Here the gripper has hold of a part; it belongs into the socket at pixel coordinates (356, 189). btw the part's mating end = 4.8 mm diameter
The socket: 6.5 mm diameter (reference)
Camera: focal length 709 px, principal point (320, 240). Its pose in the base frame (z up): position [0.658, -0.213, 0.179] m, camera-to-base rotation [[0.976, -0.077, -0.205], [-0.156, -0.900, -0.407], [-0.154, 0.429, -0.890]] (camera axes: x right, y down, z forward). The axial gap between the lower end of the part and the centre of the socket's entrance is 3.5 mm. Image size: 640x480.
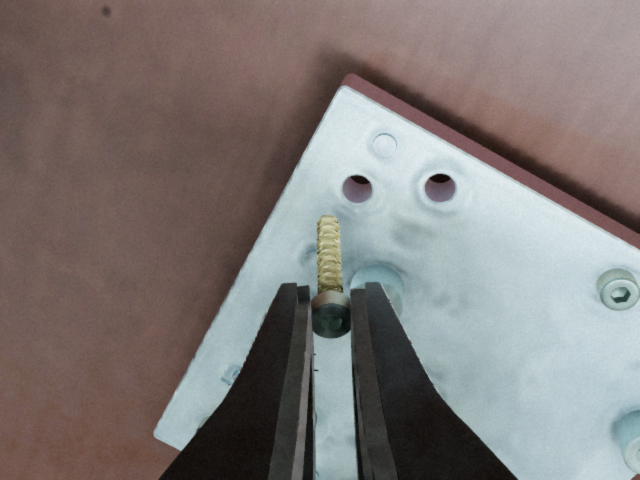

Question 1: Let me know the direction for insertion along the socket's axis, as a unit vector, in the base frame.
[0.00, 0.00, -1.00]

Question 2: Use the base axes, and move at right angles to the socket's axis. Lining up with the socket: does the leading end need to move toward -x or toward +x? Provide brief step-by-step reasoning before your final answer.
Move to the right ≈ 3.9 mm, along [0.91, -0.42, 0.00]
Move away from the viewer ≈ -7.6 mm, along [-0.42, -0.91, 0.00]
x: 3.9 × 0.91 + -7.6 × -0.42 = 6.7 mm
Answer: +x

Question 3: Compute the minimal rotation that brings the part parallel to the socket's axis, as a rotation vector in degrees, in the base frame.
[-9, -8, 0]

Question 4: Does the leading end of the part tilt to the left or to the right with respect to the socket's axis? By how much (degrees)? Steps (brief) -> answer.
Leading end at (327, 221)
30 mm back along its center line: (331, 307)
If it were straight, that would be at (304, 288)
The difference has a component of 31.7 px to the right
At about 5.51 px/mm, that's 31.7 / 5.51 = 5.8 mm
Its back end leans asin(5.8 / 30) = 11° that way, so its leading end points to the left
Answer: 11° left

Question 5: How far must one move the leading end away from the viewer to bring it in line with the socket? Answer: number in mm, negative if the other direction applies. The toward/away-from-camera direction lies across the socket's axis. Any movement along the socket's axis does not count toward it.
-7.6

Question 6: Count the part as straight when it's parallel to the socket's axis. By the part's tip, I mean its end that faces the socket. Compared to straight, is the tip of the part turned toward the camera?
Yes

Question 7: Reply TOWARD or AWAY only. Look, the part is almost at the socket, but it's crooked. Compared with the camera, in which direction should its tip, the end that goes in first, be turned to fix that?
AWAY

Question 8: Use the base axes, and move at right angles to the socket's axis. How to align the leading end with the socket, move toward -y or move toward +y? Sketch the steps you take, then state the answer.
Move to the right ≈ 3.9 mm, along [0.91, -0.42, 0.00]
Move away from the viewer ≈ -7.6 mm, along [-0.42, -0.91, 0.00]
y: 3.9 × -0.42 + -7.6 × -0.91 = 5.3 mm
Answer: +y

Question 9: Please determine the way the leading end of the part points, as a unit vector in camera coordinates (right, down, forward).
[-0.01, -0.55, 0.84]

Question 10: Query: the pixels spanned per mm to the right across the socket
4.6

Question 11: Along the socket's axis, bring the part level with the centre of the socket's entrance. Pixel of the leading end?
(330, 214)

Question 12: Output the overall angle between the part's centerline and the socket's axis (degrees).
12
